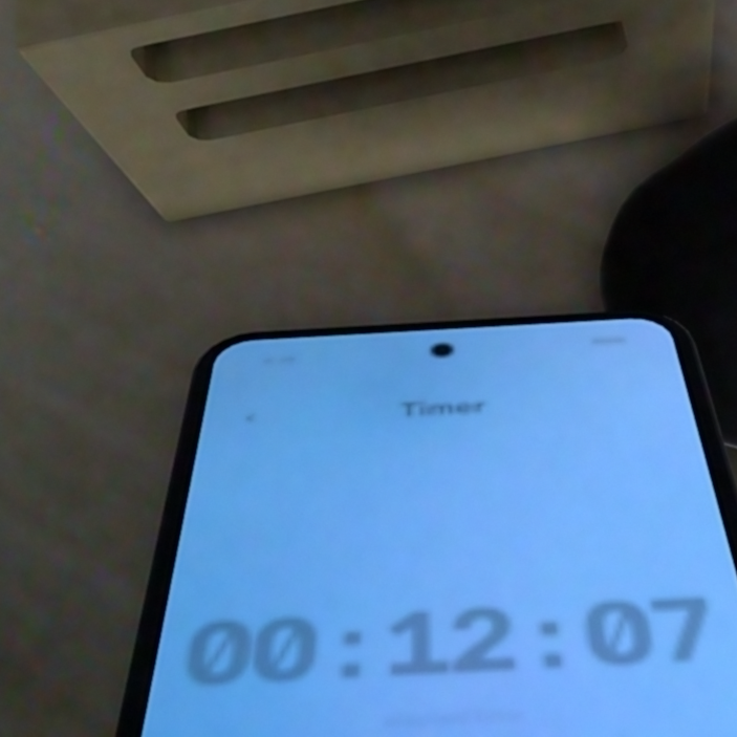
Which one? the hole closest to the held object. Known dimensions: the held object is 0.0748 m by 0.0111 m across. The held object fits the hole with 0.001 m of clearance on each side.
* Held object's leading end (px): (442, 343)
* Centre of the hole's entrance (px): (402, 83)
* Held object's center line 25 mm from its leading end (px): (446, 454)
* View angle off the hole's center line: 62.7°
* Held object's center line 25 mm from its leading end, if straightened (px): (469, 508)
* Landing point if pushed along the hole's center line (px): (401, 85)
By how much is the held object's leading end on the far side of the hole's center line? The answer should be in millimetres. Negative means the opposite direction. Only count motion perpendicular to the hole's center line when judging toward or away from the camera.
0.5
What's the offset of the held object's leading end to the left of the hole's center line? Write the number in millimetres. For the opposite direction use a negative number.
0.3
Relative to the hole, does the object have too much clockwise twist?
Yes.
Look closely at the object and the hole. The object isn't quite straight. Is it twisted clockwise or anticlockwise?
clockwise
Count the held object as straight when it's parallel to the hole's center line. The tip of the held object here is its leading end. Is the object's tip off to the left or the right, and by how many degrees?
The right, 4.4°
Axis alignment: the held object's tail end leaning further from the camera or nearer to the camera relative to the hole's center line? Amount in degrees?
36.2° nearer
